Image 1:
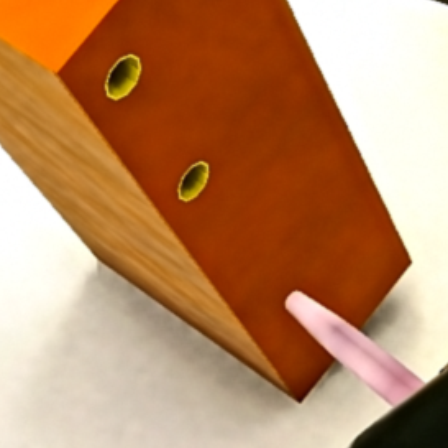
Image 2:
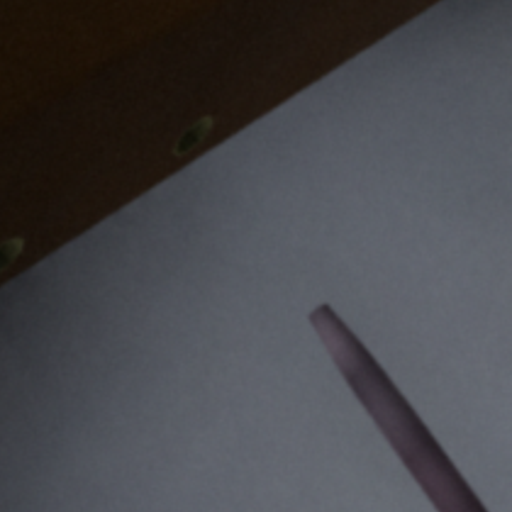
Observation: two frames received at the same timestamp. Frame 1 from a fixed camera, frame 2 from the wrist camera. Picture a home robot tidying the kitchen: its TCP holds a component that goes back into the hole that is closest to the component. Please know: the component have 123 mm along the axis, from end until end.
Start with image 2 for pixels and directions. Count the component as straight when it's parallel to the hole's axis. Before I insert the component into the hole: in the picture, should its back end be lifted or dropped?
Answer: Lifted
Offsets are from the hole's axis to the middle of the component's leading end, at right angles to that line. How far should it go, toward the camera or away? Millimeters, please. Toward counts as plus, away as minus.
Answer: +3.9 mm
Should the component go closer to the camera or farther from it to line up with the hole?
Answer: Closer
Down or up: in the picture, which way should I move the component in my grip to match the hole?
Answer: up
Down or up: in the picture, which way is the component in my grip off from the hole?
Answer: down
